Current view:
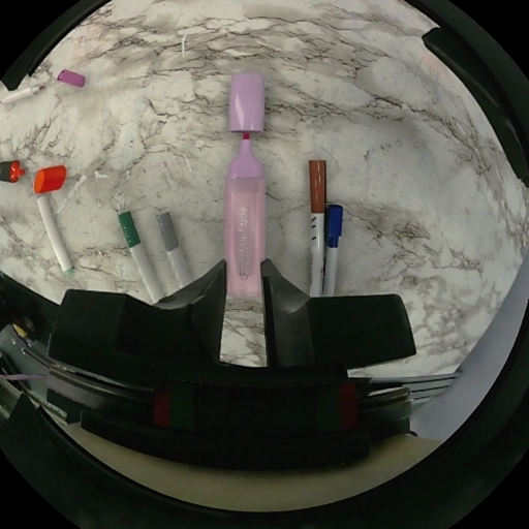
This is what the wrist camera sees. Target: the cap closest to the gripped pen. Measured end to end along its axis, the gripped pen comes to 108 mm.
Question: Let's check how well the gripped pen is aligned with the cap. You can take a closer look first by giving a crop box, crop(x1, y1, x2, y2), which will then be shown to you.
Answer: crop(180, 80, 290, 190)
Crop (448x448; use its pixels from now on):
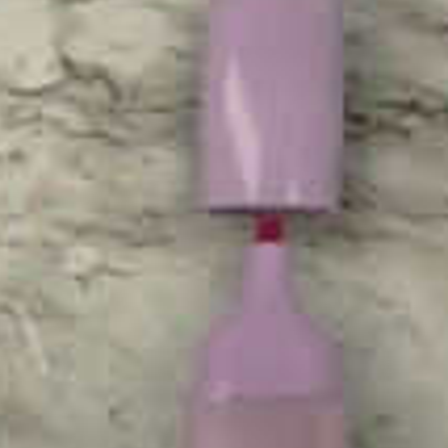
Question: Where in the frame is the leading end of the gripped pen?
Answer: (270, 216)
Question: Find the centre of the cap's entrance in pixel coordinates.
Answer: (269, 211)
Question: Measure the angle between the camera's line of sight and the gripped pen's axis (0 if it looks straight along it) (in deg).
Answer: 71
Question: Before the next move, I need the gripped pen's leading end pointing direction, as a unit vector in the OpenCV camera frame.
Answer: [0.02, -0.97, -0.26]
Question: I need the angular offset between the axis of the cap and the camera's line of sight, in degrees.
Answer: 83
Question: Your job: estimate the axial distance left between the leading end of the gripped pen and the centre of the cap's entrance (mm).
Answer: 3
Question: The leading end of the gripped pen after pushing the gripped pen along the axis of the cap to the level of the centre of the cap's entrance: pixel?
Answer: (270, 201)
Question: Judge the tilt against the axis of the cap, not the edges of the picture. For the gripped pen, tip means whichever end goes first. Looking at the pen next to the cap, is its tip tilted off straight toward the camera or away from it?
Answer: Its tip is tilted off away from the camera.
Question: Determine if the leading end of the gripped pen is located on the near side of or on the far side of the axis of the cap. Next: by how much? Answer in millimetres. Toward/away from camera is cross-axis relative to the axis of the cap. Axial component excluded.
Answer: Can't tell exactly from this view: probably between 21 mm to the near side and 6 mm to the far side. A closer look or another angle would help.
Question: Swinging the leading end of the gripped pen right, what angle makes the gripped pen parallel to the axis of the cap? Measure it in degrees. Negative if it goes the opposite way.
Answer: 0
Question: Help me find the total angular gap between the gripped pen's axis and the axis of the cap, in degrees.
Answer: 13
